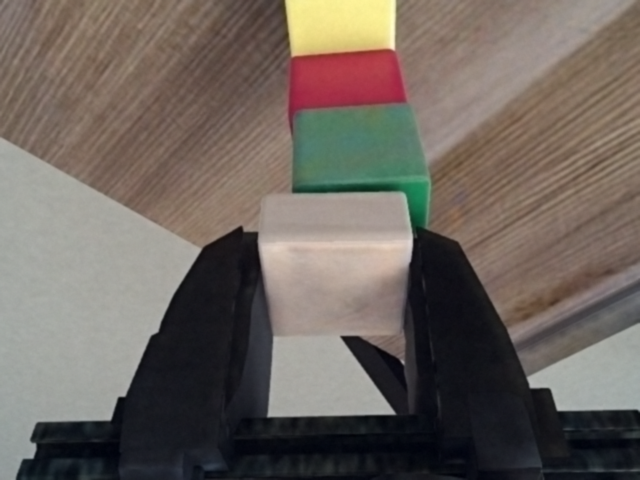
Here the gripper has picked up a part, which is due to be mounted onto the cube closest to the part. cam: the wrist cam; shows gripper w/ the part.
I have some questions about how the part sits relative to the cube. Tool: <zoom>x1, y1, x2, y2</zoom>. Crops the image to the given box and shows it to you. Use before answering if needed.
<zoom>140, 60, 520, 440</zoom>
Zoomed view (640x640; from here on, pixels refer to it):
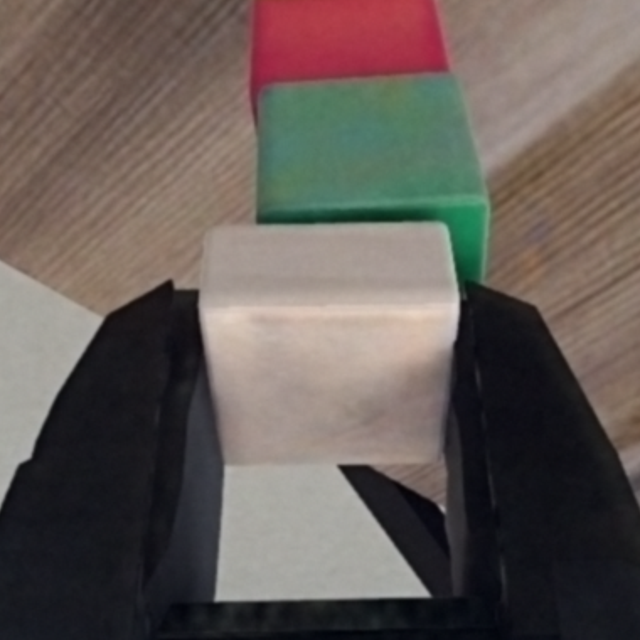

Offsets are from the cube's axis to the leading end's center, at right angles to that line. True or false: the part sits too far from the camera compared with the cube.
False

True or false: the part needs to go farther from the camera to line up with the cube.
True

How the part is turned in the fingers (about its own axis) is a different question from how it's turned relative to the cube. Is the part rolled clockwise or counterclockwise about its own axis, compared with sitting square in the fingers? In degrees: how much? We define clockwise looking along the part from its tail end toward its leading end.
1° clockwise

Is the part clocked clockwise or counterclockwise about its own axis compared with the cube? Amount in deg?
2° clockwise

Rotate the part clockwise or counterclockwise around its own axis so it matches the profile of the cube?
counterclockwise

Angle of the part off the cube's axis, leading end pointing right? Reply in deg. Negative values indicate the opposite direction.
0

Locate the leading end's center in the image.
[327, 306]

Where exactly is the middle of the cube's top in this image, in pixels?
[374, 291]

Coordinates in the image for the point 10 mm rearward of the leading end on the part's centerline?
[328, 363]

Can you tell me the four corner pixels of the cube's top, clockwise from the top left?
[252, 211], [493, 198], [479, 359], [274, 369]

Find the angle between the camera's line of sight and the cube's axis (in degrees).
45

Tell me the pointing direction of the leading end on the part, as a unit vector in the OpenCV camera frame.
[0.01, -0.71, 0.71]

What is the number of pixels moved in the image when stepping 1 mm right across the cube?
7.5

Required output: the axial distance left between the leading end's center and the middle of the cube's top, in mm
2.9

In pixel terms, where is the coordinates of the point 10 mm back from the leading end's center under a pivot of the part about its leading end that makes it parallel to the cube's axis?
[329, 363]
